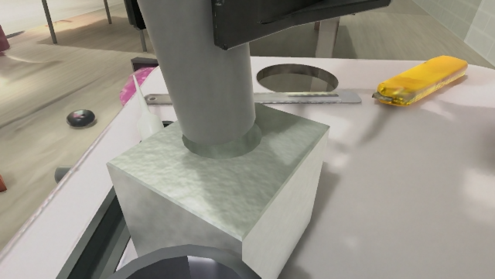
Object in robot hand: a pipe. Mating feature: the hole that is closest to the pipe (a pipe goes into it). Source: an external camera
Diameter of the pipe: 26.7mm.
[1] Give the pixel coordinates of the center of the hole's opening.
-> (222, 134)
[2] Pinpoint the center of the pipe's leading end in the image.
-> (217, 118)
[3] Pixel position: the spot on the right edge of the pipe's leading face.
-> (255, 112)
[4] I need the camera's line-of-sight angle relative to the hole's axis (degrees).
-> 56°
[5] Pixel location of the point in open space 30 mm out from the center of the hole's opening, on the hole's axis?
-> (219, 53)
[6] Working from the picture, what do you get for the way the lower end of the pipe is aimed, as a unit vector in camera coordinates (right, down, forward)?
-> [0.09, 0.71, 0.70]
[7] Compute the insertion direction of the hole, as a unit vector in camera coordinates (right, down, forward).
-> [-0.02, 0.82, 0.57]
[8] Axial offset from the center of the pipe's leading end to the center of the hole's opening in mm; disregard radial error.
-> 7.5 mm
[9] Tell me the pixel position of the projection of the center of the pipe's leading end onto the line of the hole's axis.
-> (221, 116)
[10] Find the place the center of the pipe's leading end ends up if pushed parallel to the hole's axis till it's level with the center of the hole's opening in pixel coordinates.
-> (218, 135)
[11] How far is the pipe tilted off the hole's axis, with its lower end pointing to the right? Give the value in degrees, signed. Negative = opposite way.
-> 7
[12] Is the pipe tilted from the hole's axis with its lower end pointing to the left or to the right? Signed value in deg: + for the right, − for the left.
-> 7
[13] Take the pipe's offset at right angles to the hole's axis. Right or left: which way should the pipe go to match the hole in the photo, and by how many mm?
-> Right, 1.4 mm
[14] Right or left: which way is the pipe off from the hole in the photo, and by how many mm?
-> Left, 1.4 mm
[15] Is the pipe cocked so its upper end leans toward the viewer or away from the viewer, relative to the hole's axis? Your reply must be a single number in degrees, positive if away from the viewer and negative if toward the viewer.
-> -9
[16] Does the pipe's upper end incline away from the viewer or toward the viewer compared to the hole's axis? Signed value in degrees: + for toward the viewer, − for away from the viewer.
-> 9
